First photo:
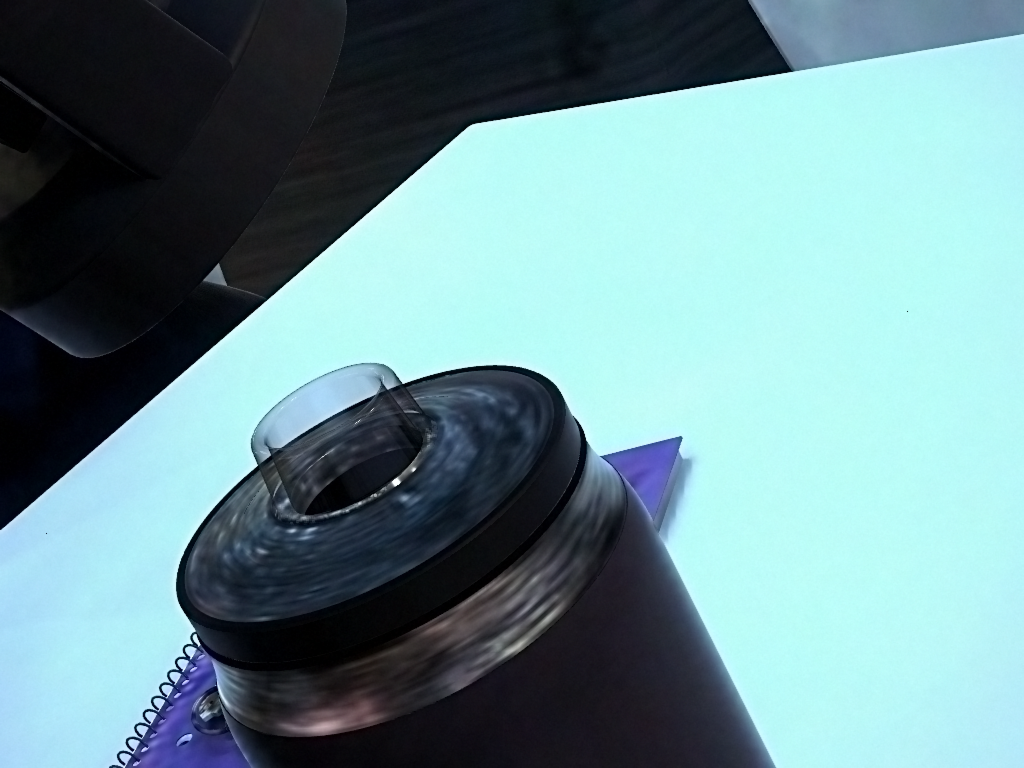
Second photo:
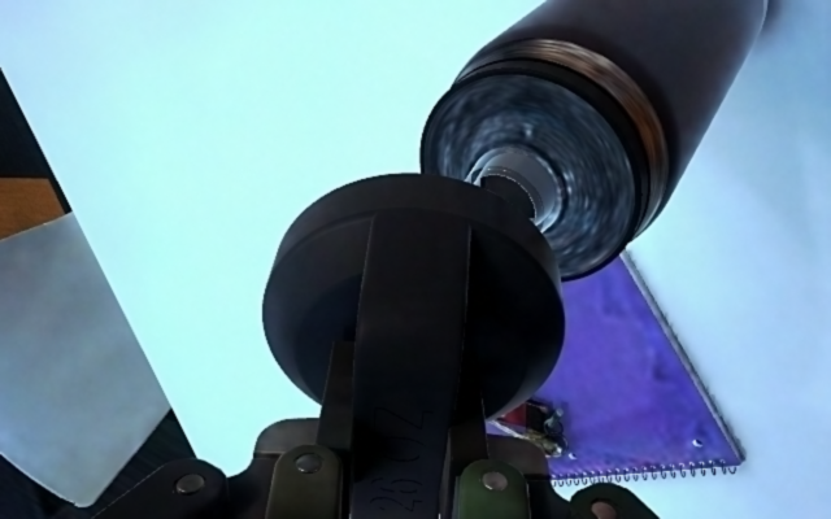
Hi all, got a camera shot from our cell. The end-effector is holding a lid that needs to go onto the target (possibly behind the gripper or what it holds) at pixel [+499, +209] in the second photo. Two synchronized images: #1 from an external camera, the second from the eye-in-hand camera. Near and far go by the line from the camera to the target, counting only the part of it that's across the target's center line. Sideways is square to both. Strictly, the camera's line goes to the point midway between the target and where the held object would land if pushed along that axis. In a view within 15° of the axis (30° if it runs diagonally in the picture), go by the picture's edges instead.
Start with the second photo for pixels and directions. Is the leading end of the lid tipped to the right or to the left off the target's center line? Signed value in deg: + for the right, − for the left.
-23

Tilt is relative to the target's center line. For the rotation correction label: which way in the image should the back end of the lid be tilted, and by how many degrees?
Left, 23°
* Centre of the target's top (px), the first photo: (320, 406)
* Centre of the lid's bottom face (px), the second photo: (415, 294)
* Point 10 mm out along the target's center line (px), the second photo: (485, 224)
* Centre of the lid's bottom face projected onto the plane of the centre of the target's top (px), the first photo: (329, 395)
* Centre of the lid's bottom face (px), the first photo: (197, 161)
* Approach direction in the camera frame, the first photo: [0.42, 0.81, 0.40]

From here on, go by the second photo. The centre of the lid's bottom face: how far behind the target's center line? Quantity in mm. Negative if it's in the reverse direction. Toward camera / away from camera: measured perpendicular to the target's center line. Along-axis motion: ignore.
+2.8

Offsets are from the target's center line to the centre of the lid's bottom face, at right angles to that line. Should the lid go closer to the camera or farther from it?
Closer
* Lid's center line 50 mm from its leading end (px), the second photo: (400, 449)
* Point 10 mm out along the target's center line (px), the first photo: (293, 359)
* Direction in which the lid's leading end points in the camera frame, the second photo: [0.07, -0.62, 0.78]
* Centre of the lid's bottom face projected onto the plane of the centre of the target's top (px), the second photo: (490, 210)
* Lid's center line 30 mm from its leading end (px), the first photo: (45, 55)
